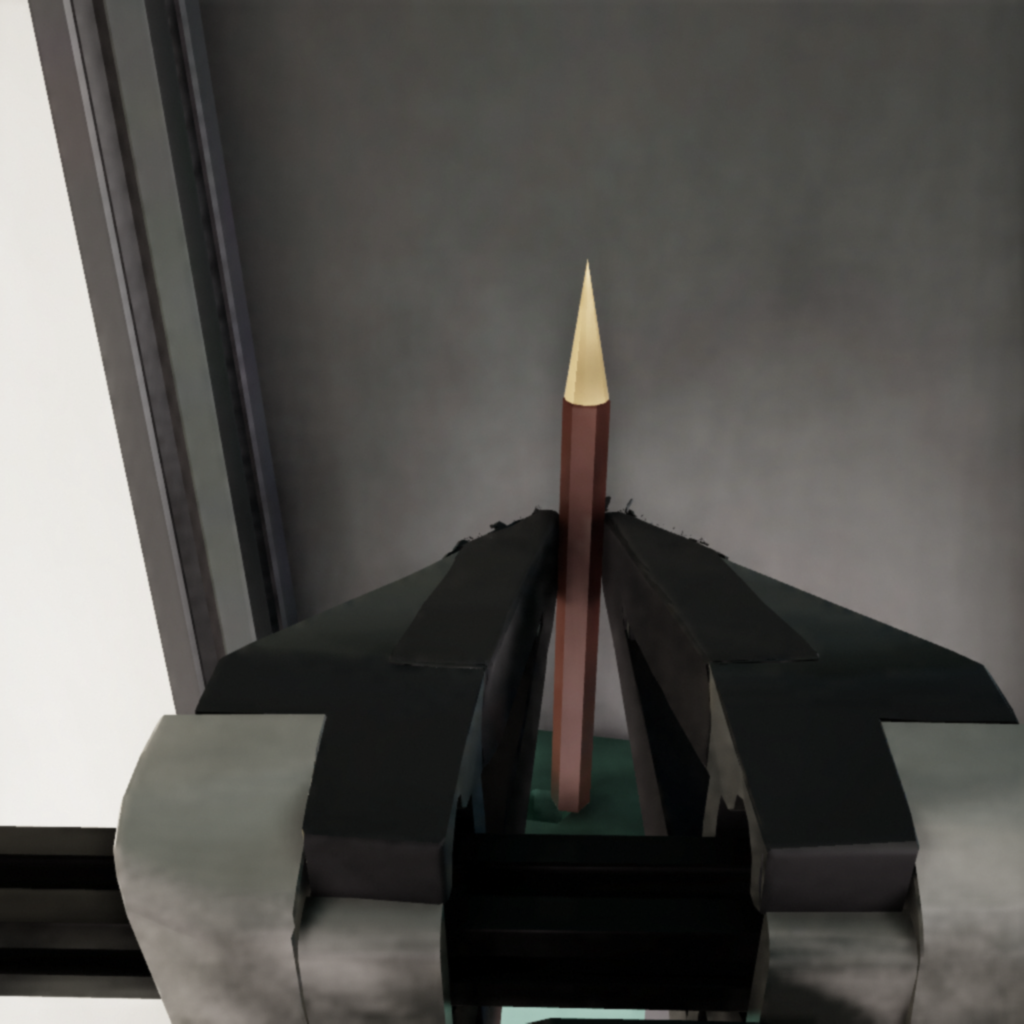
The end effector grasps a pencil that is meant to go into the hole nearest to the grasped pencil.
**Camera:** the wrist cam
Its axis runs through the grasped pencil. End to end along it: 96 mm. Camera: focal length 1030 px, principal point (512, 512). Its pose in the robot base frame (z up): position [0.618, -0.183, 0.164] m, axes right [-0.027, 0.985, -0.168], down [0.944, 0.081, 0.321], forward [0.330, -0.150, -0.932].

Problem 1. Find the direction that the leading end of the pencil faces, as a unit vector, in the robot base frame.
[0.99, -0.01, -0.13]
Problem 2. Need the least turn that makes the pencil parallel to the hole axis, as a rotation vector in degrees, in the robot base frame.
[0, -7, 0]
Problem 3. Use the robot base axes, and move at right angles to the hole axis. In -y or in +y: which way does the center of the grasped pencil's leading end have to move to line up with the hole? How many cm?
-y, 0.43 cm
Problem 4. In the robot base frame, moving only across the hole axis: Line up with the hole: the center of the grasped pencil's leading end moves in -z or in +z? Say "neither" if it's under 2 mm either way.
neither
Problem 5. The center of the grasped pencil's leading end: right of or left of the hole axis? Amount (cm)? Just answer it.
Right, 0.43 cm
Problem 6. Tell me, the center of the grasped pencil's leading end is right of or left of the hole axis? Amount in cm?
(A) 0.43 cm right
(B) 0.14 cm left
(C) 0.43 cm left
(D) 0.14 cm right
A
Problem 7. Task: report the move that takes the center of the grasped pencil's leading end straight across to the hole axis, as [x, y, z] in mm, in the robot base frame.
[0.0, -4.3, 0.3]
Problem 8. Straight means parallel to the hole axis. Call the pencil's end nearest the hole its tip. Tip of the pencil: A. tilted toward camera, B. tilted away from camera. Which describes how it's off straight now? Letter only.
B
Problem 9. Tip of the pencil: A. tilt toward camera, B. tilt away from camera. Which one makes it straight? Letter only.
A
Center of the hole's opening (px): (545, 805)
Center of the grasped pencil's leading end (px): (570, 801)
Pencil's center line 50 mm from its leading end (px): (581, 555)
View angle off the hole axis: 54.9°
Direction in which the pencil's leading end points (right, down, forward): [-0.01, 0.89, 0.45]
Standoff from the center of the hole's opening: 0.14 cm
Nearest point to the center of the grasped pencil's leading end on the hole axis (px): (545, 799)
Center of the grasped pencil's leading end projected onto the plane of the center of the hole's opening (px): (569, 807)
